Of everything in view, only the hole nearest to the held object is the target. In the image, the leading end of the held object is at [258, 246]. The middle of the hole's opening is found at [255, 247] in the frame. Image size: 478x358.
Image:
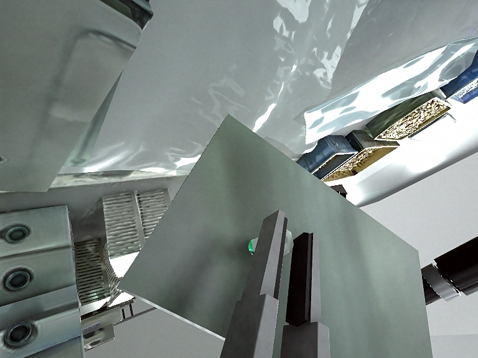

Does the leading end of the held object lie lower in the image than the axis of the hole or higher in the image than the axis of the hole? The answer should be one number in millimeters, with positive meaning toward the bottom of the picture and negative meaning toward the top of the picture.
-0.1
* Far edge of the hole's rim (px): [262, 245]
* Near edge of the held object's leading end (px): [252, 249]
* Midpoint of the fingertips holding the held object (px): [290, 228]
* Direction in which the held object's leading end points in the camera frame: [-0.52, 0.38, 0.77]
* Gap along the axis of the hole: 3.4 mm
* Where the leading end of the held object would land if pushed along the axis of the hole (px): [255, 247]
